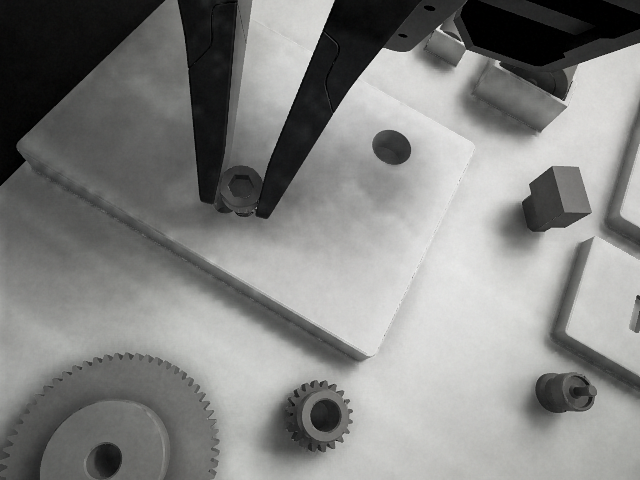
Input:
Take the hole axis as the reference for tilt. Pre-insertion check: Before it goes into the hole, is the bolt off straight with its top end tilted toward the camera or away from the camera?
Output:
Its top end is tilted 13° toward the camera.
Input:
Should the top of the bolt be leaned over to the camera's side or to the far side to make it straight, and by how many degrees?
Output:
To the far side, 13 degrees.
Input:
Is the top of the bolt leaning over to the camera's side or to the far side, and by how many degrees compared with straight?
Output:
To the camera's side, 13 degrees.
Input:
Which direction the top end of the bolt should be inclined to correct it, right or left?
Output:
It should be inclined to the right.
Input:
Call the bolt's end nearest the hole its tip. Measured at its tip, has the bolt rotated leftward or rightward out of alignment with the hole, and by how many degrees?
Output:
Rightward, 3°
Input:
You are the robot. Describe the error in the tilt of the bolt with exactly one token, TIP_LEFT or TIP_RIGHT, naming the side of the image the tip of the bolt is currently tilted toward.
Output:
TIP_RIGHT
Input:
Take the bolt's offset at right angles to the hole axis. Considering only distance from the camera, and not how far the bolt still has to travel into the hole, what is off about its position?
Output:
It is too close to the camera
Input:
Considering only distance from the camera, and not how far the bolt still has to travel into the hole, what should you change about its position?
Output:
Move it farther from the camera
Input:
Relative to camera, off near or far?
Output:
Near
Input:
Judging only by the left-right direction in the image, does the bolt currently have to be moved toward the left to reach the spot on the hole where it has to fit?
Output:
Yes
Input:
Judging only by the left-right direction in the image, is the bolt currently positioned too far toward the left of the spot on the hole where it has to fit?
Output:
No
